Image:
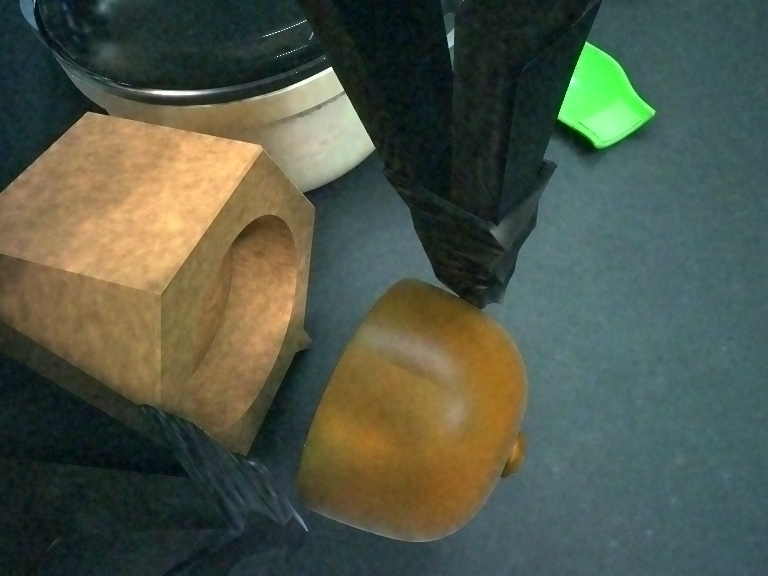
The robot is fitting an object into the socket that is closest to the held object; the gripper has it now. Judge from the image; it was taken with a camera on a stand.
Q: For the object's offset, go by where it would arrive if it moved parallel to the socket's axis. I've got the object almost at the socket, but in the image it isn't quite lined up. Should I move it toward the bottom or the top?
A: top

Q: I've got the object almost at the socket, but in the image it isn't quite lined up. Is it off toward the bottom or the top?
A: bottom

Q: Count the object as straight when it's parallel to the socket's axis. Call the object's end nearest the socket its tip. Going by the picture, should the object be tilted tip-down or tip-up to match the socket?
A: tip-down

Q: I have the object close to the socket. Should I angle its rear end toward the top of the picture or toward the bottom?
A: Top

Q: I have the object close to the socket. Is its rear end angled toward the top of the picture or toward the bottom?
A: Bottom

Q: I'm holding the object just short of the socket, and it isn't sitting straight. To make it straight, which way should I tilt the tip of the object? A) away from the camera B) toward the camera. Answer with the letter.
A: B

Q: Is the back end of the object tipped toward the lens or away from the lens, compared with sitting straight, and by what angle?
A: Toward the lens, 6°

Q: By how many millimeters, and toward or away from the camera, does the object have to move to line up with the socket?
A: 17.9 mm away from the camera.
